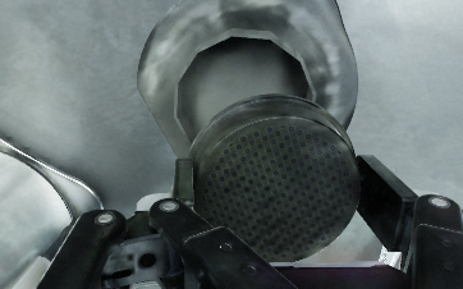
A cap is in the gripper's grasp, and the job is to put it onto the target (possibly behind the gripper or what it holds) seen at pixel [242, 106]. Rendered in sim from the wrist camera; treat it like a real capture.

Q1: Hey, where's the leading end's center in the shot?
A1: (268, 176)
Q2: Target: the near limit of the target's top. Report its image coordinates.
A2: (239, 31)
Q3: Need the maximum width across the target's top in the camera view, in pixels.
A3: 143 px
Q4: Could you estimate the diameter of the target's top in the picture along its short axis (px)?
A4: 135 px
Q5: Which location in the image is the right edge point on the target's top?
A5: (316, 101)
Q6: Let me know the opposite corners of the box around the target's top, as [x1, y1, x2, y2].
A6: [174, 32, 316, 168]
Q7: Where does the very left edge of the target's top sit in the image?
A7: (172, 110)
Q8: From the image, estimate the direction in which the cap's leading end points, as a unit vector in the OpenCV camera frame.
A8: [-0.02, -0.40, 0.92]
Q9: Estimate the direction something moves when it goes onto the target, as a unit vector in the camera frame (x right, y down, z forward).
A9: [0.12, -0.43, 0.89]
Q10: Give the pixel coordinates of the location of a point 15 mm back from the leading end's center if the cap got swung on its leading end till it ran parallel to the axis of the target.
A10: (270, 194)
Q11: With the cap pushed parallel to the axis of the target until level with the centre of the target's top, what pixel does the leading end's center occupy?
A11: (267, 163)
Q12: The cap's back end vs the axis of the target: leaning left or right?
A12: right
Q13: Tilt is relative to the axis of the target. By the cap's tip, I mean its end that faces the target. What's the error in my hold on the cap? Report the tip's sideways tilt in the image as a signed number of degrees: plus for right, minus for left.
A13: -8.4°
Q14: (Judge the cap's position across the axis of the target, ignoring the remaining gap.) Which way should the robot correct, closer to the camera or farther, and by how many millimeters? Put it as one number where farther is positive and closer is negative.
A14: -28.6 mm
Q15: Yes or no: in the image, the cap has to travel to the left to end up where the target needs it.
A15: Yes
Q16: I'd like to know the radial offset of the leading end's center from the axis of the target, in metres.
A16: 0.0303 m
